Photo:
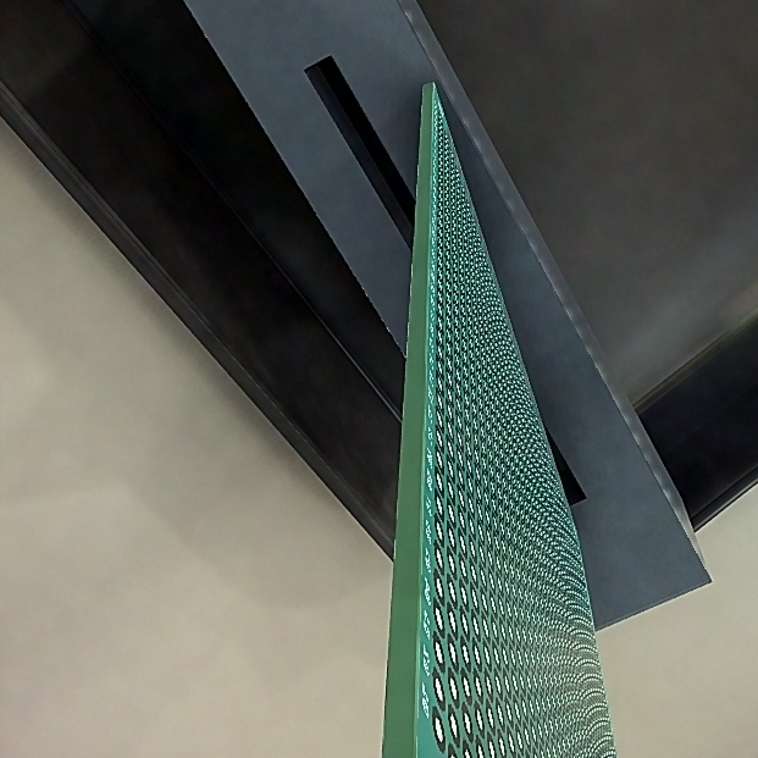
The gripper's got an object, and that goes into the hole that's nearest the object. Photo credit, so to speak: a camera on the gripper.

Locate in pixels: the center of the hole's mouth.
(458, 303)
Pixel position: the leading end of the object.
(507, 330)
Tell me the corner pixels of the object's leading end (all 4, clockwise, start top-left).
(423, 85), (433, 81), (577, 532), (568, 534)
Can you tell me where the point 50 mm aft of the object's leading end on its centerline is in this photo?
(531, 531)
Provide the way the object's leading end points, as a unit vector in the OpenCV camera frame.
[-0.02, -0.42, 0.91]
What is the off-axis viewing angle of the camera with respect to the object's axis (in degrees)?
27°
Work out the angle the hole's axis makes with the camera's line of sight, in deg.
25°
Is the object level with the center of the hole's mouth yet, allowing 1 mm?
yes
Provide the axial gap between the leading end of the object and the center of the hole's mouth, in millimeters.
0 mm
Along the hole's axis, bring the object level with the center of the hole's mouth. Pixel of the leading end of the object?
(507, 329)
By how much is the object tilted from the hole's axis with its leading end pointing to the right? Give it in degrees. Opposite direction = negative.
1
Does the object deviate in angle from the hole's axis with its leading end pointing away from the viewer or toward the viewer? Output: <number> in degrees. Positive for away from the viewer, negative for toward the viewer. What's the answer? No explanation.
-1
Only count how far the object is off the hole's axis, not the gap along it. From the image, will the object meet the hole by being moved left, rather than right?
Yes
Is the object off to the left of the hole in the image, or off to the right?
It's off to the right.
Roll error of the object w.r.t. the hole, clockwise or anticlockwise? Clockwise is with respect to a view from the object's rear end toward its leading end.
clockwise
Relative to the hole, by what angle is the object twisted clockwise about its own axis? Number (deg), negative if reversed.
11
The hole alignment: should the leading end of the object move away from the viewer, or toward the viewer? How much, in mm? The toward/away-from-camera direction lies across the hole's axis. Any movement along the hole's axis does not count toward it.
toward, 5 mm
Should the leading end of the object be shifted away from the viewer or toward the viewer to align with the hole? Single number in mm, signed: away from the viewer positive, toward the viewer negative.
-5
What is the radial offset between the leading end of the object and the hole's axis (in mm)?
9 mm
